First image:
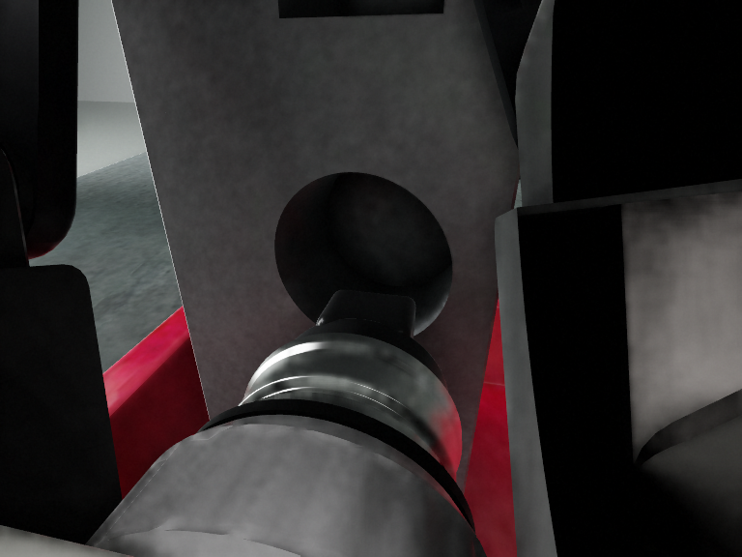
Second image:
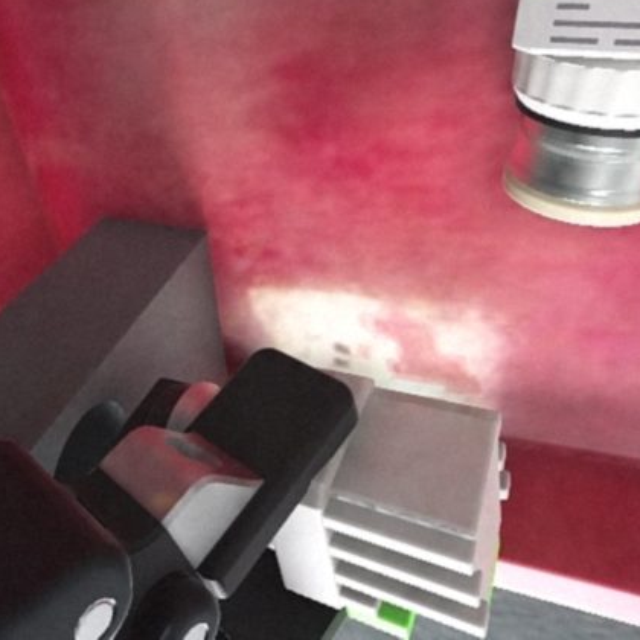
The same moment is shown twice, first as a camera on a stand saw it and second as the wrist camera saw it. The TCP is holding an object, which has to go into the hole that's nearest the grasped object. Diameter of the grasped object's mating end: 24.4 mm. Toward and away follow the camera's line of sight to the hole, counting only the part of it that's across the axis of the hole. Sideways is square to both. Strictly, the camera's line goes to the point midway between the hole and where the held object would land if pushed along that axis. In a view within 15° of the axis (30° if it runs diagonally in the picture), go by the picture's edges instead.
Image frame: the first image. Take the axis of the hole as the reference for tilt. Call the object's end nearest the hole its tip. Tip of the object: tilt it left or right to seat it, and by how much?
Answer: Right by 4°
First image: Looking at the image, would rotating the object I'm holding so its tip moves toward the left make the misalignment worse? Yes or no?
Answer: Yes
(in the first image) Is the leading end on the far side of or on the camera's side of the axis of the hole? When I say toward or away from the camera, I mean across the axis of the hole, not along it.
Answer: far side
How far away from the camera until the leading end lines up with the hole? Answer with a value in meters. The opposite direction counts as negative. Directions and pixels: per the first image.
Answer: -0.0071
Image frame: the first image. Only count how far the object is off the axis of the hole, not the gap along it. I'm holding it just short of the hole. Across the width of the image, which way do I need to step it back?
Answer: To the left.
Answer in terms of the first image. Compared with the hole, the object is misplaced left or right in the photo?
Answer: Right
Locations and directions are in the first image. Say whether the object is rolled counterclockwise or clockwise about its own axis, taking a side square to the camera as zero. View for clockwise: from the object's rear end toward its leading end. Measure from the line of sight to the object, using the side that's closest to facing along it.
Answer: counterclockwise
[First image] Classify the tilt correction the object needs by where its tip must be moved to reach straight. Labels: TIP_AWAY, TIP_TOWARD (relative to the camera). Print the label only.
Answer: TIP_TOWARD
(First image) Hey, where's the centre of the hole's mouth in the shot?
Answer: (358, 266)
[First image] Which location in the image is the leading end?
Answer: (373, 356)
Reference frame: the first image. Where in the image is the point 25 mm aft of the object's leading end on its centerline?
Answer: (321, 516)
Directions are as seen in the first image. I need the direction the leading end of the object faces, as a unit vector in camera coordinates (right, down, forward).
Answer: [0.19, -0.39, 0.90]
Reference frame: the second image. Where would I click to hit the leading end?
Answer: (140, 424)
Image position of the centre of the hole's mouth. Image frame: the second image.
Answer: (92, 466)
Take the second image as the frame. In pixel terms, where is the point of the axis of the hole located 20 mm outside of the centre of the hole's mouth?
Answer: (172, 495)
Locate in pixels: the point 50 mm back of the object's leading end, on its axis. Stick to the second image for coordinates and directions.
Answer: (362, 490)
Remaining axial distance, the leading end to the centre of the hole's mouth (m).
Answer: 0.0073 m
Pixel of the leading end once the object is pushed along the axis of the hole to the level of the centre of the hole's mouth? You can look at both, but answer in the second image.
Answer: (113, 416)
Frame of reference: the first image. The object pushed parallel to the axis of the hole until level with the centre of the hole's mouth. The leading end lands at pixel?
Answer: (386, 329)
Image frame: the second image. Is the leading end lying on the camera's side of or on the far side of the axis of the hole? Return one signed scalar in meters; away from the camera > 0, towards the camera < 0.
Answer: +0.0017
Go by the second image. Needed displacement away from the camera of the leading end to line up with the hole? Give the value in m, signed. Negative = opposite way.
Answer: -0.0017
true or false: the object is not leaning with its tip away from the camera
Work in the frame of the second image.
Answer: false
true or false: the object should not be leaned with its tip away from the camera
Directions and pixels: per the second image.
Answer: true
